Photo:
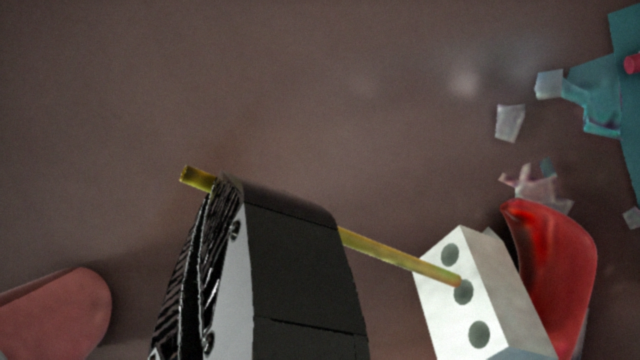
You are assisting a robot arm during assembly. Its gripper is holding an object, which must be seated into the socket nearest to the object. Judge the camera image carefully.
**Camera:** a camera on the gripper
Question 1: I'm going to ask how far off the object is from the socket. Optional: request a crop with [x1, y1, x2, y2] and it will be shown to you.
[390, 240, 490, 340]
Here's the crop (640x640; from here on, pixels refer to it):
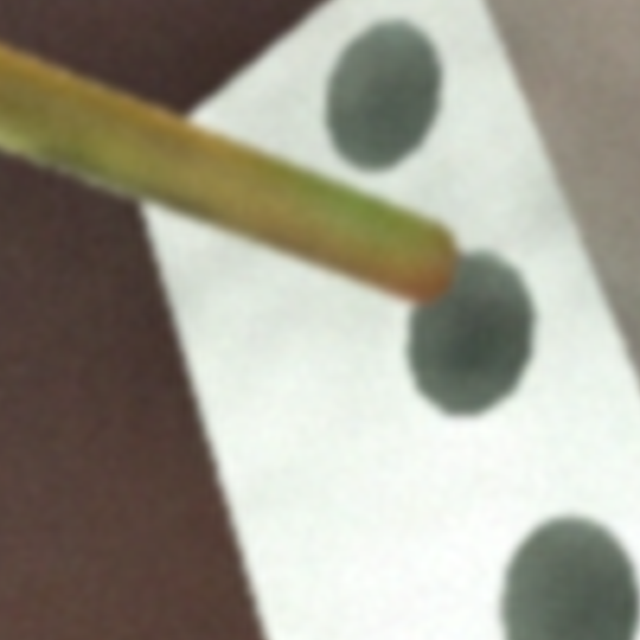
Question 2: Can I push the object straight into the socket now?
Not yet. Swing the object's rear end 3.1° down in the image and 2.2° toward the camera, pivoting on its leading end. Move the object 4 mm down in the image and 3 mm away from the camera. Then guide it straight in.
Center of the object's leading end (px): (425, 263)
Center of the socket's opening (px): (469, 333)
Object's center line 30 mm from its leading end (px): (90, 130)
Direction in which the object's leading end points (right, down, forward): [0.84, 0.37, 0.40]
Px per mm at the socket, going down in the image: 14.4
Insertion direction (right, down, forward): [0.84, 0.32, 0.45]
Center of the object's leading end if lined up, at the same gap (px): (382, 306)
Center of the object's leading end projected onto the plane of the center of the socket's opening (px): (512, 290)
